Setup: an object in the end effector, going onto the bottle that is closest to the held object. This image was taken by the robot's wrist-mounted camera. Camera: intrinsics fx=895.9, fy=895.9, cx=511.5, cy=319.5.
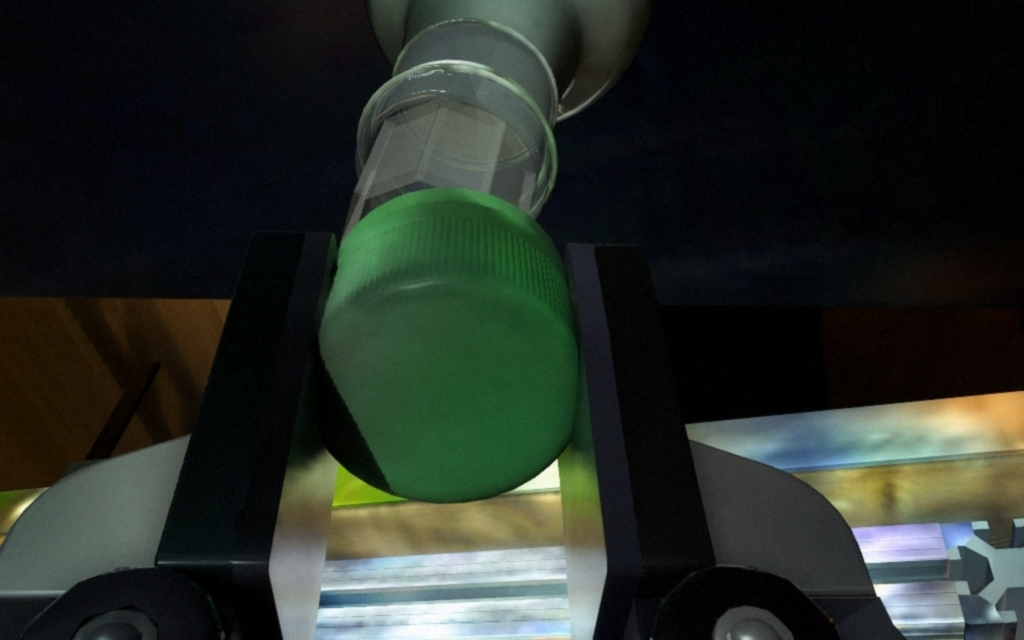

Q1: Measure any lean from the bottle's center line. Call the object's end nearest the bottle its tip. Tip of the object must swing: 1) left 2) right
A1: 2
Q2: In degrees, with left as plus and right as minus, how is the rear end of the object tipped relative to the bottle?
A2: -6.3°
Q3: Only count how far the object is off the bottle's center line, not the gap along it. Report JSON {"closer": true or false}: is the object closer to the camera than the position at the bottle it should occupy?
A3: {"closer": true}
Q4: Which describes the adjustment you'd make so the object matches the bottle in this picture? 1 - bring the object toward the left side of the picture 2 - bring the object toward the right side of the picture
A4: 1
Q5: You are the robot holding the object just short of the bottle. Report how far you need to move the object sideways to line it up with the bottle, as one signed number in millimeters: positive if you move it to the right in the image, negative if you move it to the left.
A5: -4 mm
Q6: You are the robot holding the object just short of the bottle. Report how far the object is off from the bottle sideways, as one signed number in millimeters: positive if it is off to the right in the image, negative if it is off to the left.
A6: +4 mm
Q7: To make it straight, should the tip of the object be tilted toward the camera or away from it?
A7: The tip should be tilted 14.1° toward the camera.
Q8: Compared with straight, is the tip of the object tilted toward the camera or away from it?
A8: The tip is tilted 14.1° away from the camera.
